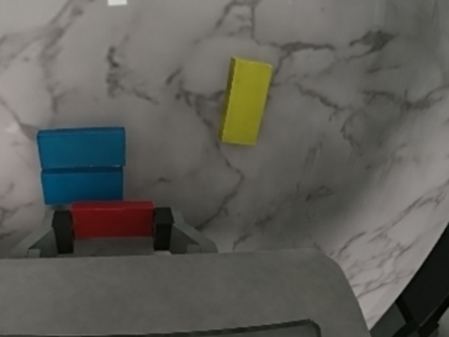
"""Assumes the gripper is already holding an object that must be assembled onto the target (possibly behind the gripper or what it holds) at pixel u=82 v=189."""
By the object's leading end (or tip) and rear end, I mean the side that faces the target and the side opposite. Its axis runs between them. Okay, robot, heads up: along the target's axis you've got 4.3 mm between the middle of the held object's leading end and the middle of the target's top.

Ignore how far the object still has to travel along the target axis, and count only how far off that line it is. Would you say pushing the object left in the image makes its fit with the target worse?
No
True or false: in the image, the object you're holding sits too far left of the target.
False
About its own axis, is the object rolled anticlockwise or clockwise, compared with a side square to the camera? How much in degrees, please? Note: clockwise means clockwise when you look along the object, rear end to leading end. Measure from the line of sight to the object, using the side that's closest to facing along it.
Clockwise, 1°
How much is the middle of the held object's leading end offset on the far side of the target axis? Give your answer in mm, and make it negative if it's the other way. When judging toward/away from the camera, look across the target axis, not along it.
13.7
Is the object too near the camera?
No
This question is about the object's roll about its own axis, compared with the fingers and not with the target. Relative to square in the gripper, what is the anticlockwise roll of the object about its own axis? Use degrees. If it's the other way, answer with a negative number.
-1
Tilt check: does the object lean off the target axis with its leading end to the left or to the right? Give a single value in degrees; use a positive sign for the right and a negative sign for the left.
0
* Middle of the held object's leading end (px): (112, 215)
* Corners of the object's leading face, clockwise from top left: (71, 201), (153, 200), (150, 228), (74, 229)
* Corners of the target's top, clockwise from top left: (39, 174), (123, 172), (123, 203), (44, 205)
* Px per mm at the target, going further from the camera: 1.6
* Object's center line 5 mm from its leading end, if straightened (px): (112, 221)
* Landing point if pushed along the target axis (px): (112, 210)
